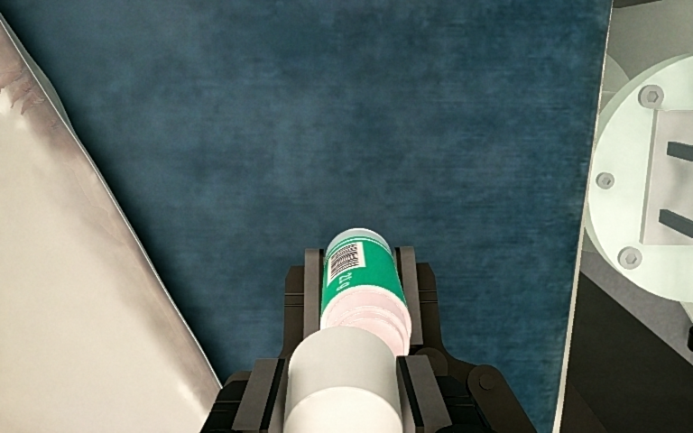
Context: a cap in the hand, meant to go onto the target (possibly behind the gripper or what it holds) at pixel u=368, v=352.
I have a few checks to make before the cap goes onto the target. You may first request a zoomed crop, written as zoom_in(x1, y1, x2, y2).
zoom_in(260, 243, 450, 433)
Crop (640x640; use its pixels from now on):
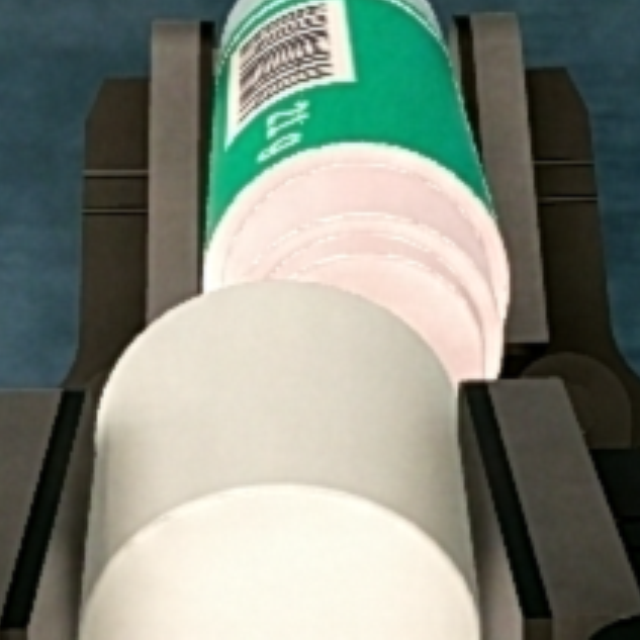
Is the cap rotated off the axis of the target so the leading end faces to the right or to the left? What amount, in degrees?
right, 1 deg
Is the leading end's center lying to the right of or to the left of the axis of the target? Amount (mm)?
left, 7 mm
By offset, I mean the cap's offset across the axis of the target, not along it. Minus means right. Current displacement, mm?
7 mm
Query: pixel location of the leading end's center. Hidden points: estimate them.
(279, 436)
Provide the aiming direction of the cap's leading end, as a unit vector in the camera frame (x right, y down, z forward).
[-0.01, -0.37, 0.93]
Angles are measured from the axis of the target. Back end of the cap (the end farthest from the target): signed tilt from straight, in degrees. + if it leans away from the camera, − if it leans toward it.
9°
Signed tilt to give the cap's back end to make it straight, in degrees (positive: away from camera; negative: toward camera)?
-9°
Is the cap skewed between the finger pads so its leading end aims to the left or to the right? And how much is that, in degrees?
0 deg
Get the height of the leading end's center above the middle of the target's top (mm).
13 mm
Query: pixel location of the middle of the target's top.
(364, 368)
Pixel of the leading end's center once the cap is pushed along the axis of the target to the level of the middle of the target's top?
(276, 363)
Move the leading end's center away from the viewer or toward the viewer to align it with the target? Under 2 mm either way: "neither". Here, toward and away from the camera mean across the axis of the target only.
neither
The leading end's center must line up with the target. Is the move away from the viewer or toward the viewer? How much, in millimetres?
away, 1 mm
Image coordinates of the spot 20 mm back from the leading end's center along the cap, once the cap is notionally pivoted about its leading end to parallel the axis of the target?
(284, 575)
